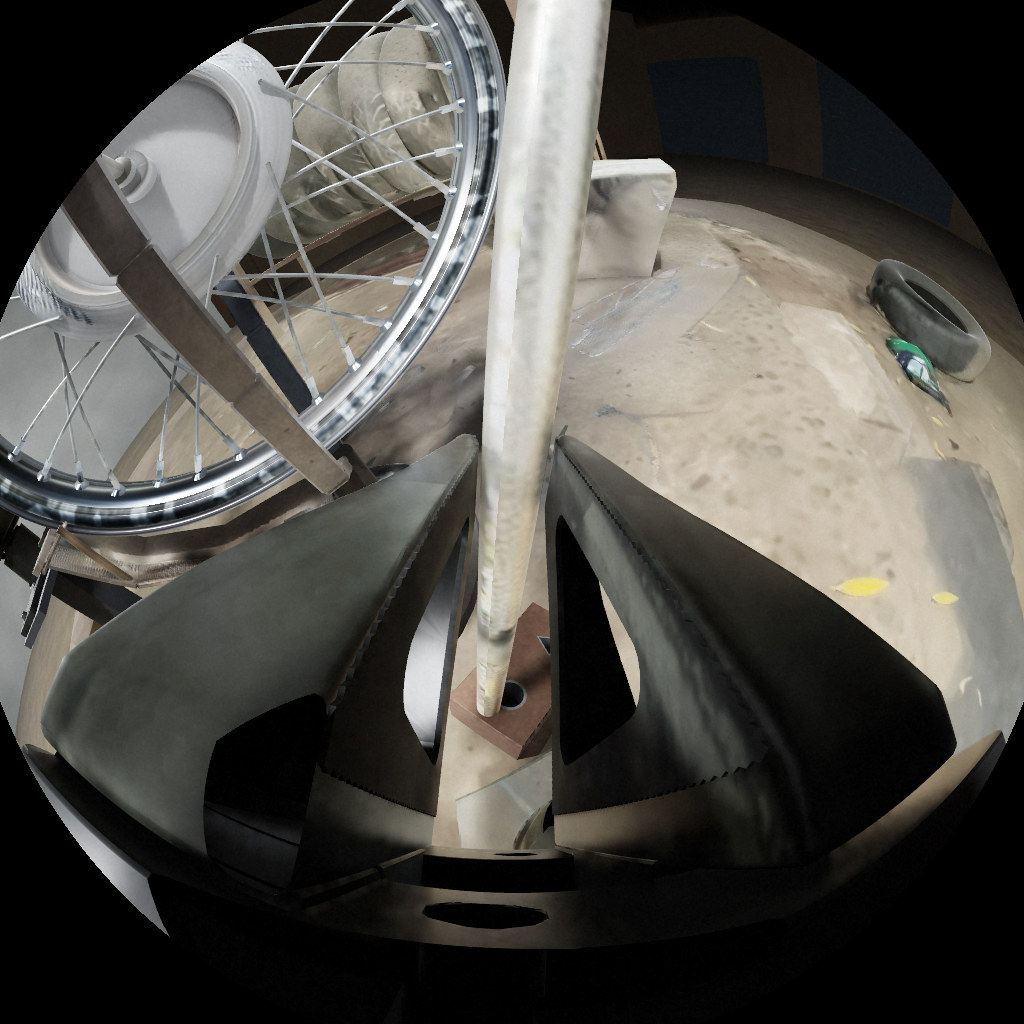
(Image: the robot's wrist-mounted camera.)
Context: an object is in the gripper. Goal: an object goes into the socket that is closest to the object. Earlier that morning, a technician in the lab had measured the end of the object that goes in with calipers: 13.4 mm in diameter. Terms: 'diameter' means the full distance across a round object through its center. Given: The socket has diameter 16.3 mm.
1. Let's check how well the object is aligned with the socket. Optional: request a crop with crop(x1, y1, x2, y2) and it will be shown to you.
crop(430, 650, 550, 770)
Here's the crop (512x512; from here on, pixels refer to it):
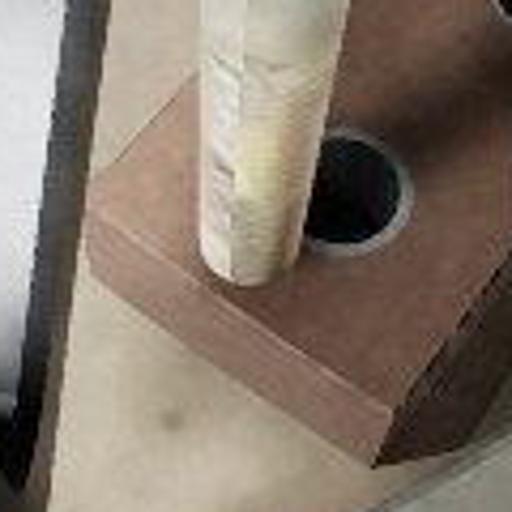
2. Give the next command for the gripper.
Swing the object's back end 5 degrees farther from the camera, pivoting on its leading end. Move the object 11.1 mm right and 9.6 mm farther from the camera. Then push it straight in.
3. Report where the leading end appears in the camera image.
(249, 239)
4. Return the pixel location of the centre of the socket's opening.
(340, 190)
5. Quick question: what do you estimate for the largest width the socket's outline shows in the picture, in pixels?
120
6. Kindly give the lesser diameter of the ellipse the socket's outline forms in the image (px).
104
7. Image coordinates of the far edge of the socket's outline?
(348, 138)
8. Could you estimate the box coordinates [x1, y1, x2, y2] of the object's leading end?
[200, 193, 299, 285]
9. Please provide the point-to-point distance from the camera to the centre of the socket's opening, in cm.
22.9 cm
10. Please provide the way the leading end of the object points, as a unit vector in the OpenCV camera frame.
[-0.09, 0.71, 0.70]
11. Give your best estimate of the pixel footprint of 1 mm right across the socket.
7.3
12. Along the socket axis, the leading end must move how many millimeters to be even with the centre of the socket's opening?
0.6 mm
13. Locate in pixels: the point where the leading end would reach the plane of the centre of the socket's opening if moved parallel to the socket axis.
(249, 240)
